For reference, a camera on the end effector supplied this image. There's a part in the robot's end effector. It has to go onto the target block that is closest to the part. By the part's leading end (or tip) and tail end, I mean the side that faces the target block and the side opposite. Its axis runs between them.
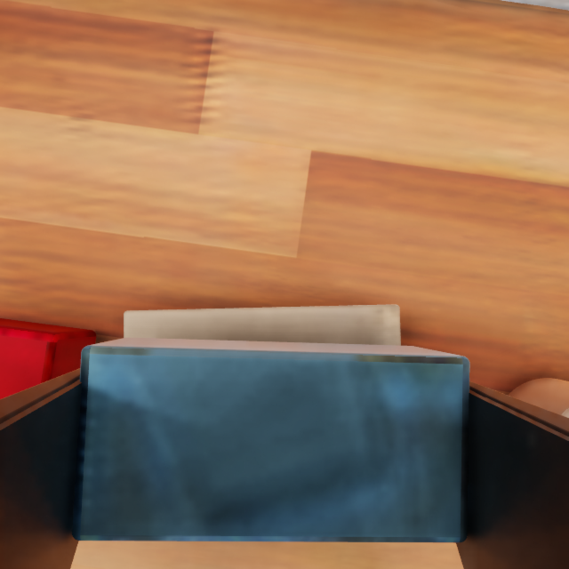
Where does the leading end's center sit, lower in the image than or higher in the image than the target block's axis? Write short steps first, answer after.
Leading end at (269, 412), target block at (263, 374)
Gap along the axis ≈ 8.5 mm
Pushed straight on, it lands at (270, 405)
Its miss has a component of 31.0 px down in the image
Scale that way ≈ 4.62 px/mm
Offset = 31.0 / 4.62 = 6.7 mm
Answer: Lower

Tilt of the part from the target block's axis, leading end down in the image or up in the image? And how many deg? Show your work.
Leading end at (269, 412)
20 mm back along its center line: (274, 433)
If it were straight, that would be at (267, 433)
The difference has a component of 0.6 px down in the image
At about 6.06 px/mm, that's 0.6 / 6.06 = 0.1 mm
Its tail end leans asin(0.1 / 20) = 0° that way
Answer: 0°

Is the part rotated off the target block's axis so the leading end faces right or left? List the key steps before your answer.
Leading end at (269, 412)
20 mm back along its center line: (274, 433)
If it were straight, that would be at (267, 433)
The difference has a component of 7.5 px right
At about 5.98 px/mm, that's 7.5 / 5.98 = 1.3 mm
Its tail end leans asin(1.3 / 20) = 4° that way, so its leading end points left
Answer: Left

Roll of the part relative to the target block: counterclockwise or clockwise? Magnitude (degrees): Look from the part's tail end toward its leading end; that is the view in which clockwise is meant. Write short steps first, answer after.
Across its leading end, its midline runs from (119, 409) to (414, 415)
Matched to the target block, that would run from (118, 417) to (414, 407)
So it's rolled about 3° clockwise
Answer: 3° clockwise

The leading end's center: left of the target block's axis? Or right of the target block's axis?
Right

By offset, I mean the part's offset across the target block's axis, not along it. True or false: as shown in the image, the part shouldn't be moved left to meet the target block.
False
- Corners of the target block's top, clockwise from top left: (121, 309), (401, 302), (406, 440), (121, 447)
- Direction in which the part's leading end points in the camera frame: [-0.07, 0.05, 1.00]
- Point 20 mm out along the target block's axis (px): (259, 386)
